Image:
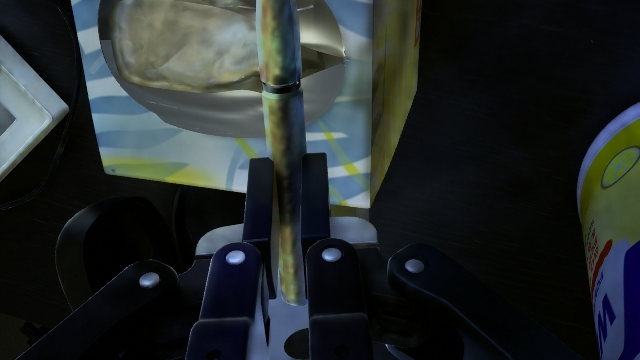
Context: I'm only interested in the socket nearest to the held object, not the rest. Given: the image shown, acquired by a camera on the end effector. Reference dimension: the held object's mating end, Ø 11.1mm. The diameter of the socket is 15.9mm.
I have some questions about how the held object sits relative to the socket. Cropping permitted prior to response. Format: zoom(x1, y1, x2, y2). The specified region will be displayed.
zoom(230, 150, 440, 360)
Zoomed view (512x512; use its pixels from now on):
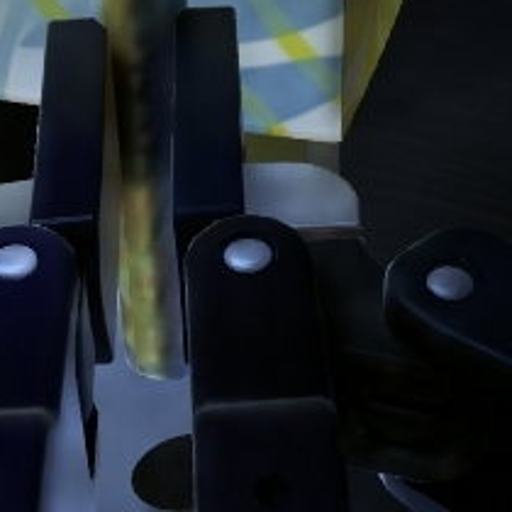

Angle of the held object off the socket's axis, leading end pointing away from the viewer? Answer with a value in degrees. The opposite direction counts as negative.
7

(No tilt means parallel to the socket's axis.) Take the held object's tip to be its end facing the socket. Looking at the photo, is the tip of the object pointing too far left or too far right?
It's pointing too far left.

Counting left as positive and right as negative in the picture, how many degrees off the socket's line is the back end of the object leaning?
-6°

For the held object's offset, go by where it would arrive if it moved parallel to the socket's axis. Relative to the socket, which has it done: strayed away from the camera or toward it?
away

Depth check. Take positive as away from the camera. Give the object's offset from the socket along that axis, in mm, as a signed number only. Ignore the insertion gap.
+2.7

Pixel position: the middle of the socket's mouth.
(188, 470)

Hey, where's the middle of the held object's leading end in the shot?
(167, 357)

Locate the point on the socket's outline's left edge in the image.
(131, 484)

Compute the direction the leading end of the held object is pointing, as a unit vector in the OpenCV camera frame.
[0.04, 0.86, 0.52]

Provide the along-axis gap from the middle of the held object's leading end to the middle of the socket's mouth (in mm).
16.9 mm

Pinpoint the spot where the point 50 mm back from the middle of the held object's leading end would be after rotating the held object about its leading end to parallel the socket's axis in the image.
(91, 17)

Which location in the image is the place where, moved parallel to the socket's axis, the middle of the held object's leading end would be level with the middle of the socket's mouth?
(189, 457)
